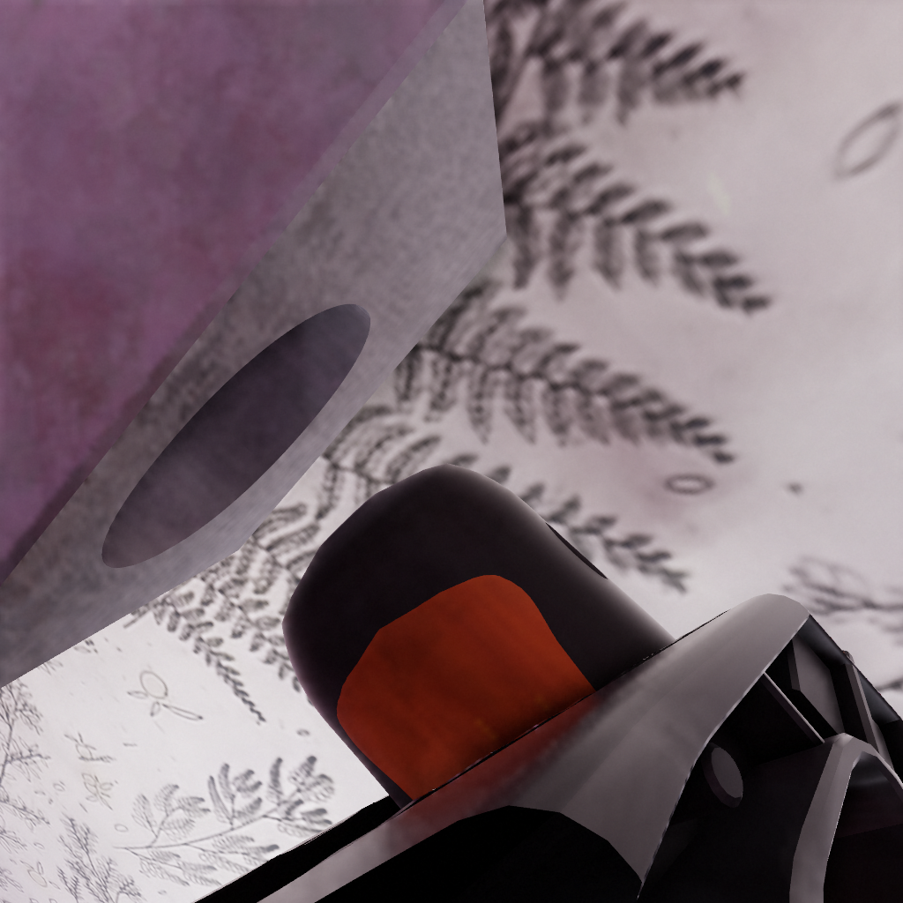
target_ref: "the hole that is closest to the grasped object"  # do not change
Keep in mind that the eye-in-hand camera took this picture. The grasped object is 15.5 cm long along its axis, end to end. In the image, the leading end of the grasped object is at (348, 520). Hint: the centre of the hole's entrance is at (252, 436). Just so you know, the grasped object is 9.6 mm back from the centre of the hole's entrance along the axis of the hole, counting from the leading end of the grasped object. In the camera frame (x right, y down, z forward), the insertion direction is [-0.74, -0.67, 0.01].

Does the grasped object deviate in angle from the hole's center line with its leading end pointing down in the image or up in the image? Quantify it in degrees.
up, 3 degrees

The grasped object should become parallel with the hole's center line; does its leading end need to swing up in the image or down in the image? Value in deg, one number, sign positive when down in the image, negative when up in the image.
3

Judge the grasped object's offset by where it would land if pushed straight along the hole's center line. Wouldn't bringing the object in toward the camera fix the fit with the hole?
Yes

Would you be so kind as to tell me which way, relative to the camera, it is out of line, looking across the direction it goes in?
Away from the camera

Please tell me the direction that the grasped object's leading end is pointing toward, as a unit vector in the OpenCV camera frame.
[-0.70, -0.71, 0.01]

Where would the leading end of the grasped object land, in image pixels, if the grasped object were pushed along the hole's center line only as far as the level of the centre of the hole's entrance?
(258, 438)

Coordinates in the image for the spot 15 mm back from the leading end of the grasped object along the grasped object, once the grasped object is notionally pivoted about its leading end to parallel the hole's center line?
(489, 648)
